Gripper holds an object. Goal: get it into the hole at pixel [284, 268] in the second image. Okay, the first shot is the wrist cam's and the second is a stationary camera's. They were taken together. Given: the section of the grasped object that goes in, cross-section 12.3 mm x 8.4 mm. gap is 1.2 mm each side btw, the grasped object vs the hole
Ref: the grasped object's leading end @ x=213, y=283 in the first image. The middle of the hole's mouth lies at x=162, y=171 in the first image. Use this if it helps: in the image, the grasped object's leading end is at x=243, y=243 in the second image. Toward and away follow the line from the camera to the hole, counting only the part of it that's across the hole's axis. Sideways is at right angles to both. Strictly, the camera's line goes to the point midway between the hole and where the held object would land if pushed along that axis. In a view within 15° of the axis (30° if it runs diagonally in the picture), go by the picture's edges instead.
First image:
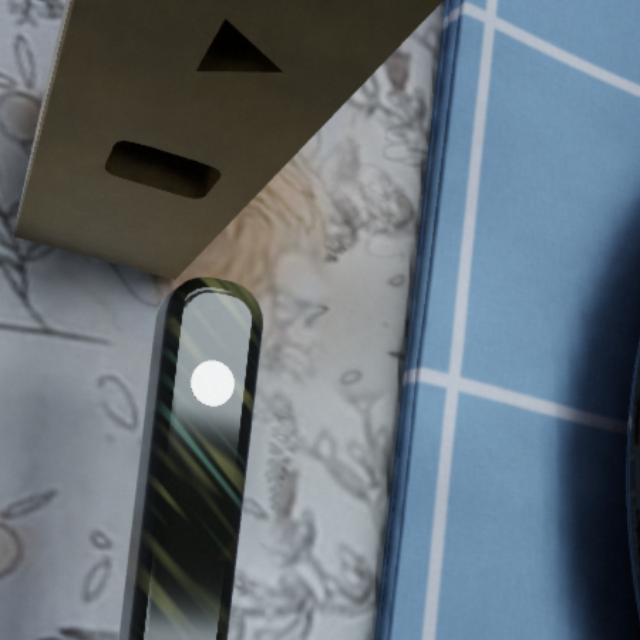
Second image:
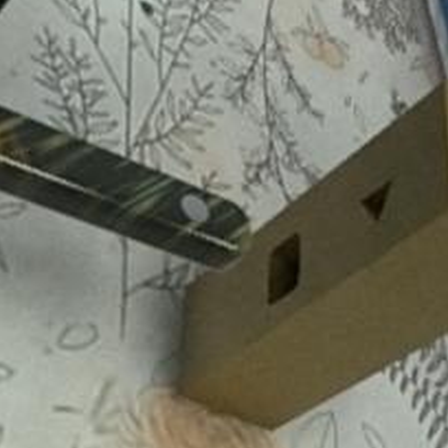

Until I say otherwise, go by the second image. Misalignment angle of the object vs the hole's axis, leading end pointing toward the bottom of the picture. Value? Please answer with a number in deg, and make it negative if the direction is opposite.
-6

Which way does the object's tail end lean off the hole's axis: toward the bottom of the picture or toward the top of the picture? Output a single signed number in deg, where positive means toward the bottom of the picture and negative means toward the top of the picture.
6

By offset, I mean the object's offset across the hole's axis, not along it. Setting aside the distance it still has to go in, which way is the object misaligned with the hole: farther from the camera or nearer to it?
Nearer
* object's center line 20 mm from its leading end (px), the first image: x=195, y=443
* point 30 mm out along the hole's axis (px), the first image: x=122, y=384
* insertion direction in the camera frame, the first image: [0.17, -0.97, 0.17]
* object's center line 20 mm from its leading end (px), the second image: x=149, y=206
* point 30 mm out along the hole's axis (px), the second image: x=162, y=205
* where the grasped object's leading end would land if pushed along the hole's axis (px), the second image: x=310, y=278
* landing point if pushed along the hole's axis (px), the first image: x=234, y=159
